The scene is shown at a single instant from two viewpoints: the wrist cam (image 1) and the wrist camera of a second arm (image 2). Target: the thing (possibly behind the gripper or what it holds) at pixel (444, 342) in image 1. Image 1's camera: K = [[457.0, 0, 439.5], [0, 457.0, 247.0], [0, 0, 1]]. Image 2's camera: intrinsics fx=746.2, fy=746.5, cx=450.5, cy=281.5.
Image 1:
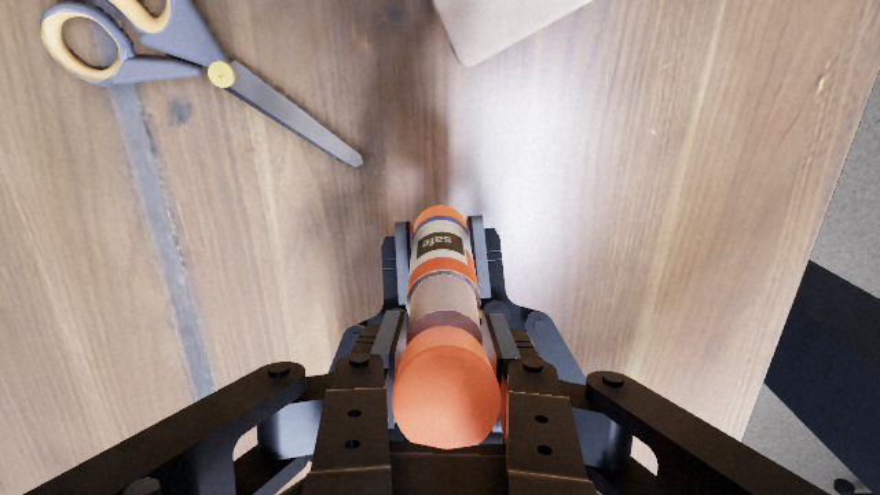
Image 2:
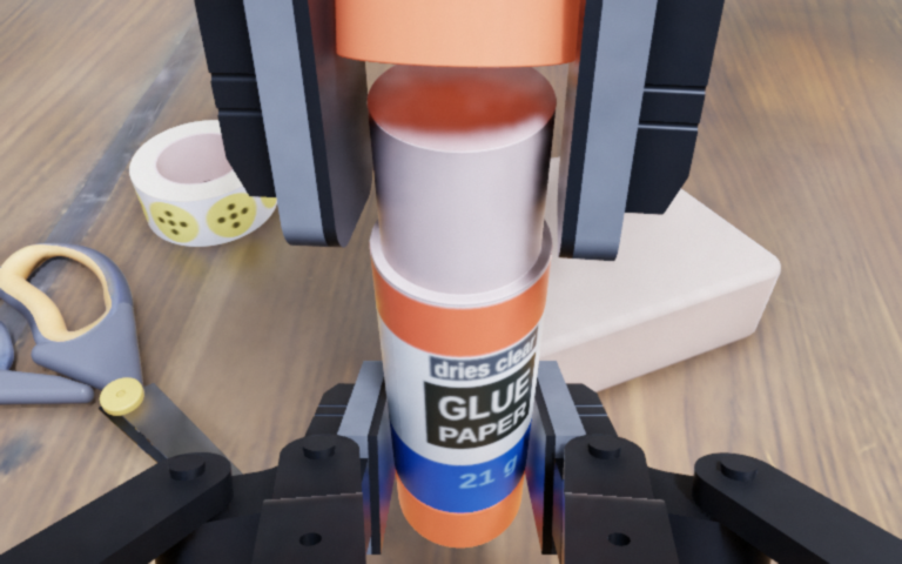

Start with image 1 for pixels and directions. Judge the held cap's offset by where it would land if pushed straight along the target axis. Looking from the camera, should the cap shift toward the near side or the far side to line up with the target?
Near side
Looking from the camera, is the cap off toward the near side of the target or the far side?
Far side
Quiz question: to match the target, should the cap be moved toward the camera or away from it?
Toward it
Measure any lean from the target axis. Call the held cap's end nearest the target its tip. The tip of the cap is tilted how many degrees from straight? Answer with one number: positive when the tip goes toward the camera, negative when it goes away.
-24°
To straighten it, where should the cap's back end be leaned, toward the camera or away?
It should be leaned away from the camera.
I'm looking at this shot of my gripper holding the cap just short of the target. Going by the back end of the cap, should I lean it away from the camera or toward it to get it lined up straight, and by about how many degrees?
Away from the camera, 24°
